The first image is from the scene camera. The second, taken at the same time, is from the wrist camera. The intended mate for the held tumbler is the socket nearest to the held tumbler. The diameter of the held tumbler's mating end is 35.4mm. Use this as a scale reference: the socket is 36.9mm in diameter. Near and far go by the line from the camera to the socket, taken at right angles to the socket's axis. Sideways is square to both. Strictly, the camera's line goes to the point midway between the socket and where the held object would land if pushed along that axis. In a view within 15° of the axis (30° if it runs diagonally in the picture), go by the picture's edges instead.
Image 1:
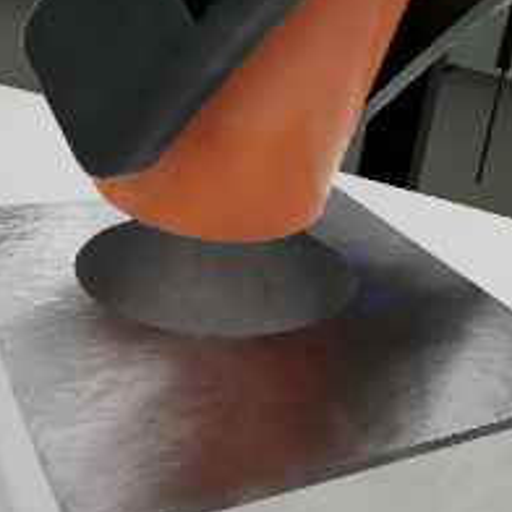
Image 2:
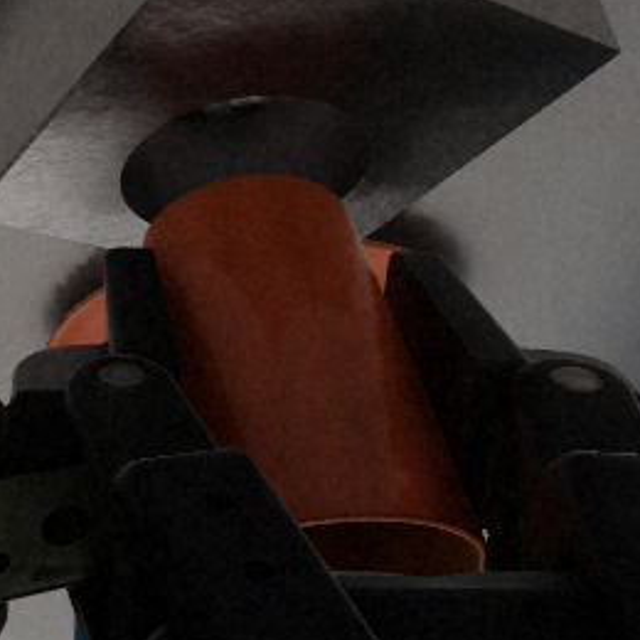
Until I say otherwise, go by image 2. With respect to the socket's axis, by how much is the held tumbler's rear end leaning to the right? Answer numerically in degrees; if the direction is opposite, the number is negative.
1
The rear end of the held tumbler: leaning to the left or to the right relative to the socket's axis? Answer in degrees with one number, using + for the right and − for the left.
1
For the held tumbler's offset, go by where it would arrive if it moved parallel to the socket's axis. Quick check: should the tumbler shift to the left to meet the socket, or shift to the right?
It should shift to the right.
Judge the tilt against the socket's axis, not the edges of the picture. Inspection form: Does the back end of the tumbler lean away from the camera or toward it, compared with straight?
The back end leans 6° toward the camera.
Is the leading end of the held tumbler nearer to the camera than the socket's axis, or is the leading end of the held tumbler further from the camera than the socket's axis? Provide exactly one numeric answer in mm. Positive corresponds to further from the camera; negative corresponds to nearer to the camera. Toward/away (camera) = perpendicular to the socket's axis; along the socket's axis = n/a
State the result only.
3
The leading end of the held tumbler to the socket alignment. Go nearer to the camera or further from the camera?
Nearer
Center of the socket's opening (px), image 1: (216, 265)
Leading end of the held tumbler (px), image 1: (206, 187)
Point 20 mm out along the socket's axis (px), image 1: (234, 109)
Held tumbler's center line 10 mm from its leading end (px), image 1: (221, 111)
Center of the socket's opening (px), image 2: (244, 173)
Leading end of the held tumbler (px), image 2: (244, 237)
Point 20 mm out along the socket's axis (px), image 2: (265, 291)
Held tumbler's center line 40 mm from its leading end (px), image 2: (296, 490)
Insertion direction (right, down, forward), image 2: [-0.06, -0.85, 0.53]
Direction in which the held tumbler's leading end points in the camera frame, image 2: [-0.06, -0.79, 0.61]
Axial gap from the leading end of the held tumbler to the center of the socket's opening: 9 mm
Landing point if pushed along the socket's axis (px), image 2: (235, 186)
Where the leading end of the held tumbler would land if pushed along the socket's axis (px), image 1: (200, 255)
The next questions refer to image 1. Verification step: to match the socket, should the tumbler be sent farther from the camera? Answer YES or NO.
NO
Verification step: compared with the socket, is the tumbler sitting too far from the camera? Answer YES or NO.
YES
